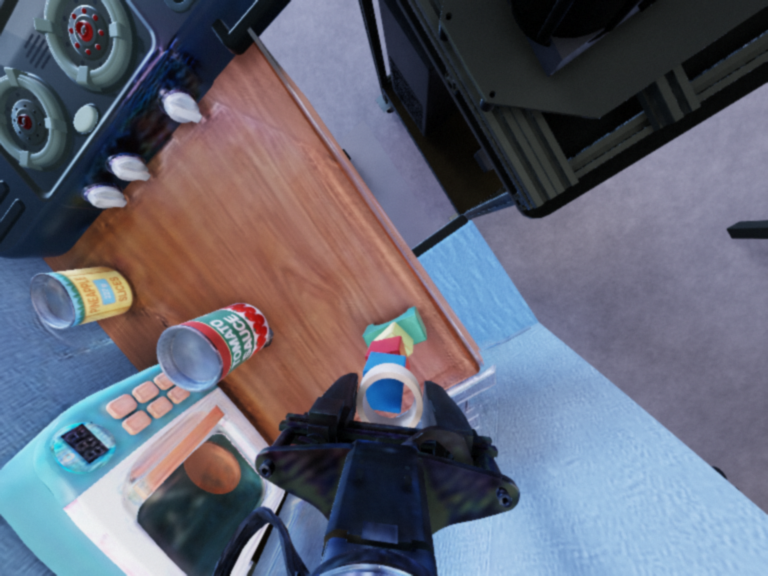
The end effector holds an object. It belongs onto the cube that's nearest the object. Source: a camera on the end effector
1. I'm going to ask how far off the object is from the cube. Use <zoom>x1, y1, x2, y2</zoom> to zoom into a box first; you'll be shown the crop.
<zoom>350, 320, 470, 440</zoom>
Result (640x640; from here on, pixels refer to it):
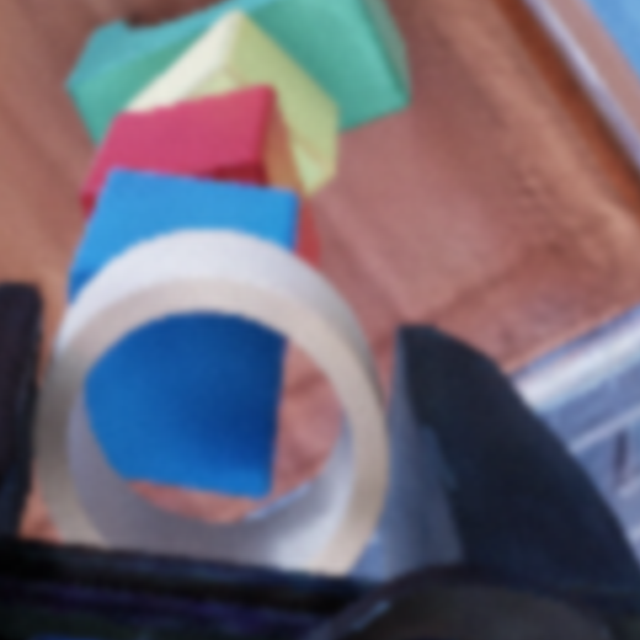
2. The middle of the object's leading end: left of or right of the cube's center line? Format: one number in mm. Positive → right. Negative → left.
5.5
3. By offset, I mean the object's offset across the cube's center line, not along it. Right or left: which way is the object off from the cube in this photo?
It's off to the right.
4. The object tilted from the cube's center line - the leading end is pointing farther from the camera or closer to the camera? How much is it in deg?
Farther, 9.9°
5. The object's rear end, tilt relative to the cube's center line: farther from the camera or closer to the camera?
Closer
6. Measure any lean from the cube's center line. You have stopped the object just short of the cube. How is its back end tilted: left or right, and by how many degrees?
Right, 2.9°
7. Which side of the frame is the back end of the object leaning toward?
Right
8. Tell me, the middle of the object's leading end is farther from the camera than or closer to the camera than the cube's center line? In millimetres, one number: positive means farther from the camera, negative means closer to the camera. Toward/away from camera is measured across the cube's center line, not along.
-5.8
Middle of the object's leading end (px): (213, 391)
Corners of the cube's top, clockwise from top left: (67, 266), (291, 298), (270, 507), (54, 473)
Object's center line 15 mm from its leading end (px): (210, 453)
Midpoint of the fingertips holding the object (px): (212, 411)
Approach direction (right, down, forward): [0.13, -0.20, 0.97]
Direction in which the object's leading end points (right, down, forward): [0.05, -0.04, 1.00]
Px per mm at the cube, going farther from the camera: 6.8
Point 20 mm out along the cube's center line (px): (145, 494)
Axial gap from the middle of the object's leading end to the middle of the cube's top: 6.7 mm
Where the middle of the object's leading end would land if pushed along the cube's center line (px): (219, 359)
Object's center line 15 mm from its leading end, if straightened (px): (199, 473)
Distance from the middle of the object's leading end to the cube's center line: 8.0 mm
